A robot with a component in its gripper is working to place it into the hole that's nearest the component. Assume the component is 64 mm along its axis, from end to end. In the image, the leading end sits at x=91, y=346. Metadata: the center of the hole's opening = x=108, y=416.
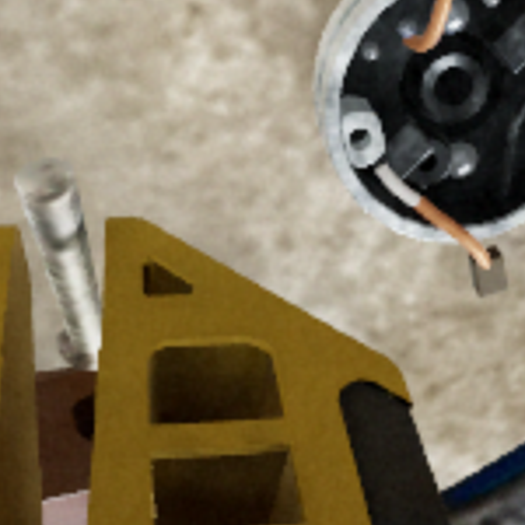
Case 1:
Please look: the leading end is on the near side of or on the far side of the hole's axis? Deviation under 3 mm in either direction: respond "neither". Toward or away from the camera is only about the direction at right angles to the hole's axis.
neither
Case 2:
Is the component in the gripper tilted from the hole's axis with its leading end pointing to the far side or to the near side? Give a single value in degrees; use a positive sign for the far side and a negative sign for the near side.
15
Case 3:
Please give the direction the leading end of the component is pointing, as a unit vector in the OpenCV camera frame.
[0.07, 0.48, 0.88]
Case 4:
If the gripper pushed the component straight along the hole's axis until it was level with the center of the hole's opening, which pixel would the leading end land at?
x=111, y=426
